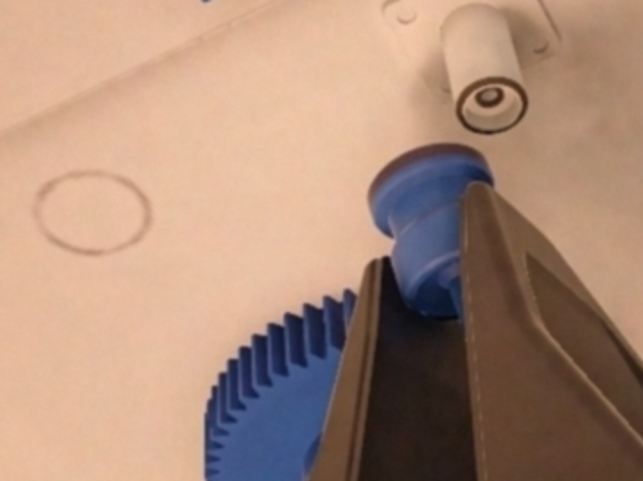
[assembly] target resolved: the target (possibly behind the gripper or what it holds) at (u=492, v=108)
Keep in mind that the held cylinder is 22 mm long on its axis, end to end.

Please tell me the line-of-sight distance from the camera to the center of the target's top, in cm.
16.3 cm
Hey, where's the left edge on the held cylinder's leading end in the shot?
(366, 201)
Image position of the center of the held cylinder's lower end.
(427, 182)
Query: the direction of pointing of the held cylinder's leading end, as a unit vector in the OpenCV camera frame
[-0.27, -0.75, 0.60]
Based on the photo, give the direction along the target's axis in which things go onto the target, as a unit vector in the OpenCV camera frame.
[-0.10, -0.66, 0.75]
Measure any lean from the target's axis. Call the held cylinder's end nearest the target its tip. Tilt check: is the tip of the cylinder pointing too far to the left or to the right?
left
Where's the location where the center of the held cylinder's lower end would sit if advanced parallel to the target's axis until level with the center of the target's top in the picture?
(422, 157)
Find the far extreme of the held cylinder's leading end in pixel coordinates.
(434, 218)
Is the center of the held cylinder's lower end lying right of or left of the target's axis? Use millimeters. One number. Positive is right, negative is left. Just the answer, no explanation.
-9.1
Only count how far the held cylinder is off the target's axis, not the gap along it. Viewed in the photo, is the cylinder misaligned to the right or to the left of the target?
Left
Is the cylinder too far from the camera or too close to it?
Too far from the camera, by 5.3 mm.
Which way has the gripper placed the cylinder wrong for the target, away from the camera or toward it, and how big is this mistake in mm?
Away from the camera, 5.3 mm.
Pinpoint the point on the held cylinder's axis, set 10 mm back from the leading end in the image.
(452, 250)
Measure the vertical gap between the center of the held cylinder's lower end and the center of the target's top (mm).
4.3 mm
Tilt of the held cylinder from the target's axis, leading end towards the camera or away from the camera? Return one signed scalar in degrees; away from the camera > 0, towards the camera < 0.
-11.3
